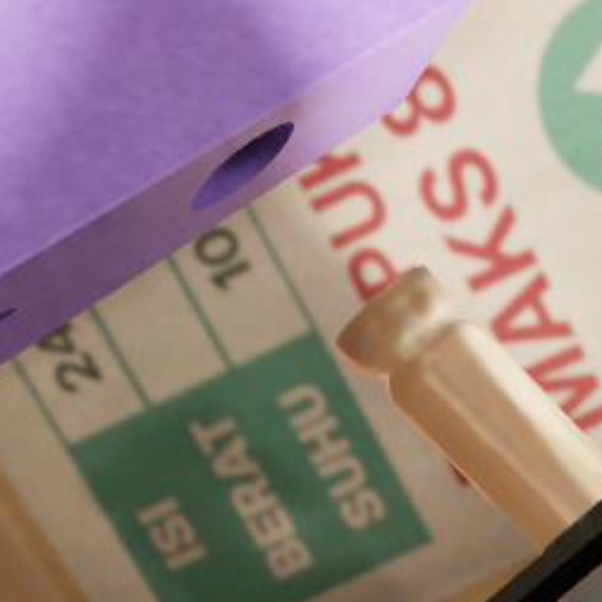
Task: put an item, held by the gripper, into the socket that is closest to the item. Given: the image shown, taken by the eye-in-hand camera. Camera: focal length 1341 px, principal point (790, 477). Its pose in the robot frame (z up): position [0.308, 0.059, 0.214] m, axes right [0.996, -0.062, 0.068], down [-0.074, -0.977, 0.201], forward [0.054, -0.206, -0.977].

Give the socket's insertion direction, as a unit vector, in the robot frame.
[-0.62, 0.78, 0.00]
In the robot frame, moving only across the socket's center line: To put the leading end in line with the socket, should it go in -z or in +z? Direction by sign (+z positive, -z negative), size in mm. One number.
3
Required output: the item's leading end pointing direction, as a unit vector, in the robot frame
[-0.62, 0.78, 0.00]
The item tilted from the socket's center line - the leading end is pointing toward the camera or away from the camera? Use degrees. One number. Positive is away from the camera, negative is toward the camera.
0
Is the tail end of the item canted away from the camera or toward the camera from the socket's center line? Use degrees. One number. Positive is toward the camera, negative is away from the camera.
0
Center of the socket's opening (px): (243, 166)
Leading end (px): (376, 302)
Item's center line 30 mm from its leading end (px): (546, 477)
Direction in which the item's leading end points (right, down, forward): [-0.67, -0.72, -0.20]
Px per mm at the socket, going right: 8.5
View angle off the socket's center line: 77°
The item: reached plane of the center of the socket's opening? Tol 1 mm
No
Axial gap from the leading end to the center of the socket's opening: 21 mm
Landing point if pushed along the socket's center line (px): (246, 171)
